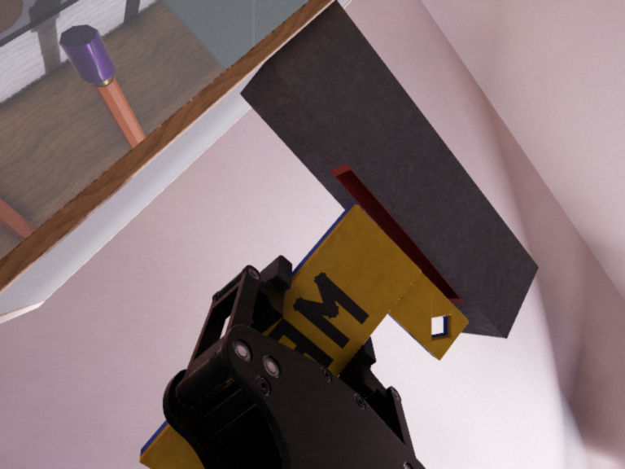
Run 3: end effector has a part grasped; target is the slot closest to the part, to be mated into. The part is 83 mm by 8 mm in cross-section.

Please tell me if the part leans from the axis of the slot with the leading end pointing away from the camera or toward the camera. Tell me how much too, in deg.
toward, 14°
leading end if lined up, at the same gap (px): (391, 255)
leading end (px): (413, 265)

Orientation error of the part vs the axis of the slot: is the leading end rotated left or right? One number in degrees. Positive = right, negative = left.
6
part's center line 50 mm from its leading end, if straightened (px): (356, 358)
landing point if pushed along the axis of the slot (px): (423, 249)
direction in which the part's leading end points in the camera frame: [0.64, -0.75, 0.15]
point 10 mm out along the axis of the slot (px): (391, 255)
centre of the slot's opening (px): (401, 240)
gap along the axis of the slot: 10 mm
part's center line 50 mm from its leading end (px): (344, 353)
